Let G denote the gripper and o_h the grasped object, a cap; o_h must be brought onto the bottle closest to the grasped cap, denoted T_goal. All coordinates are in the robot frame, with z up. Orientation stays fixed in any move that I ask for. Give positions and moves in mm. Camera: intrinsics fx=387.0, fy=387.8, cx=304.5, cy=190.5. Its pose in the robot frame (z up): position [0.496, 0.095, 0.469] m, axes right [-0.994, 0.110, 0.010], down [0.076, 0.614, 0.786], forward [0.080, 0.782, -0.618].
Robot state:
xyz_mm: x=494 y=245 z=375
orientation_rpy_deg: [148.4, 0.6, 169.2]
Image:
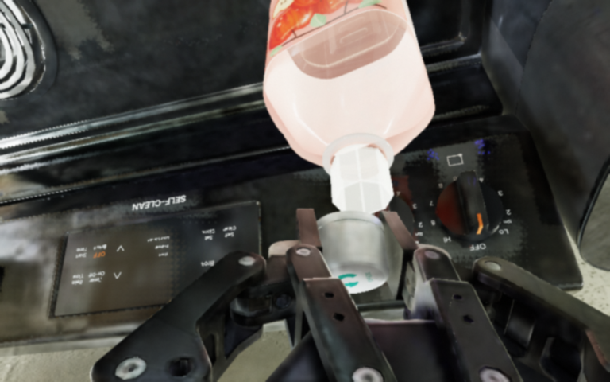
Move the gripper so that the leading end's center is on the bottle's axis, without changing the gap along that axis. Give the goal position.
x=486 y=235 z=375
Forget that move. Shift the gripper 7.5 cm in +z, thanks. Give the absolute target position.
x=494 y=245 z=450
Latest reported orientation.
[148.4, 0.6, 169.2]
